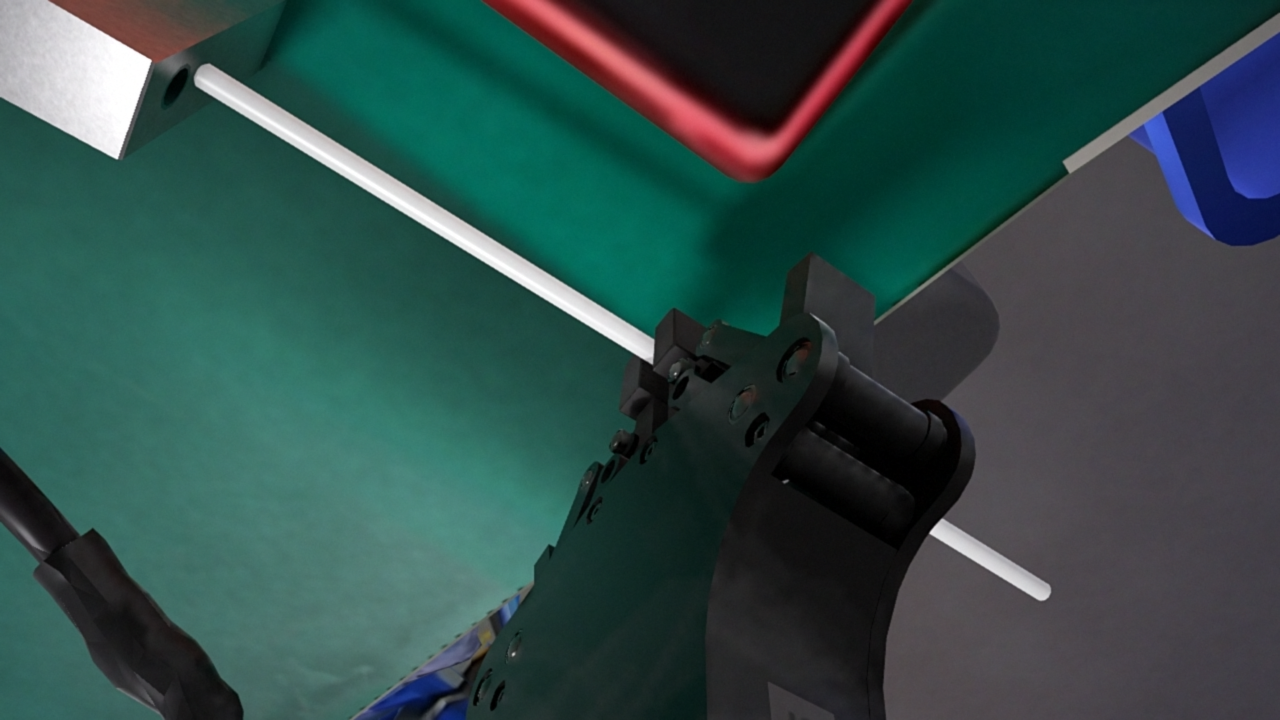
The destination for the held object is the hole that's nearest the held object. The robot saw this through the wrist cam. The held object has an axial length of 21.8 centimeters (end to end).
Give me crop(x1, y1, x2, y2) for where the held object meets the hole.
crop(120, 0, 310, 190)
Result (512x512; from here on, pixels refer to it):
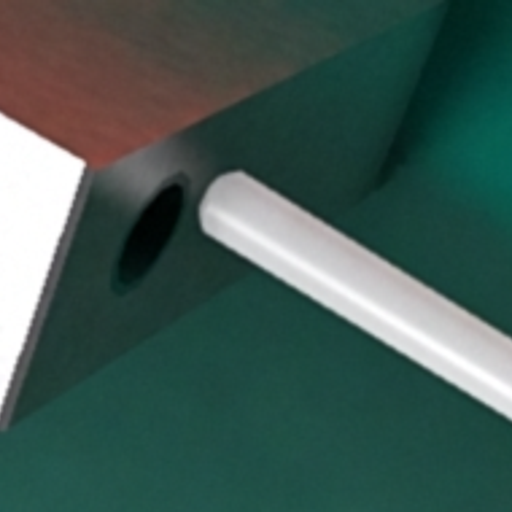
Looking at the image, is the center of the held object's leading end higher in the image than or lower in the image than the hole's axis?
higher
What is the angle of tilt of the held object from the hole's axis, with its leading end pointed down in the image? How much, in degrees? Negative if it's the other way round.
-1
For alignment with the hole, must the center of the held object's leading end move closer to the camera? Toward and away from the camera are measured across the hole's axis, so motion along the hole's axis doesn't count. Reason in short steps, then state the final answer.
Leading end at (214, 196), hole at (150, 234)
Gap along the axis ≈ 1.2 mm
Pushed straight in, it lands at (196, 186)
Its miss has a component of 16.0 px farther from the camera
Scale that way ≈ 4.89 px/mm
Offset = 16.0 / 4.89 = 3.3 mm
Answer: yes
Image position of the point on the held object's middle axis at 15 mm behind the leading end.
(429, 329)
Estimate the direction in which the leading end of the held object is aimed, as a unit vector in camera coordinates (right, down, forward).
[-0.82, -0.50, -0.27]
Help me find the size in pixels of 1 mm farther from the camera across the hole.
5.0
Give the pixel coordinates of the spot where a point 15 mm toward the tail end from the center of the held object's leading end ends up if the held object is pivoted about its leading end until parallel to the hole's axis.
(434, 326)
